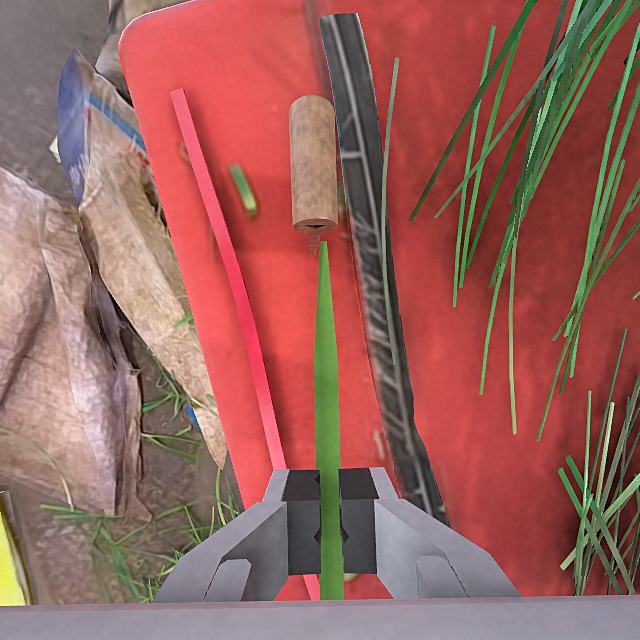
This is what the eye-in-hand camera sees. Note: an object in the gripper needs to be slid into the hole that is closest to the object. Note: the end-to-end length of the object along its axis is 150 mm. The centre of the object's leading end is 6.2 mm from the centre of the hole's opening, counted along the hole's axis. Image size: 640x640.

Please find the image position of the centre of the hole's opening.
x=315, y=226

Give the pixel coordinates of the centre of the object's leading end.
x=323, y=241

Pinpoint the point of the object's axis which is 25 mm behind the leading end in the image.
x=325, y=318

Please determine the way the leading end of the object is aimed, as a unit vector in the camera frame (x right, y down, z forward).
[-0.03, -1.00, 0.04]

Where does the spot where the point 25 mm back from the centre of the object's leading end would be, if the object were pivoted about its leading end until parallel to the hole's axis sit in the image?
x=325, y=318

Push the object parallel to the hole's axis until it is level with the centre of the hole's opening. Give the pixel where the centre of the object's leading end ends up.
x=322, y=222

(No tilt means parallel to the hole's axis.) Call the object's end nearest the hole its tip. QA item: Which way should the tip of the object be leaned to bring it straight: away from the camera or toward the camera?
The tip should be leaned 4° toward the camera.

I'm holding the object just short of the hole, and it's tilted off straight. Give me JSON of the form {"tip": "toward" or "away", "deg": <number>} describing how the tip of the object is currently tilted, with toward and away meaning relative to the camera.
{"tip": "away", "deg": 4}

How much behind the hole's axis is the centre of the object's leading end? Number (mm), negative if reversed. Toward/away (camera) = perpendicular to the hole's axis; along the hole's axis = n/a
-4.0
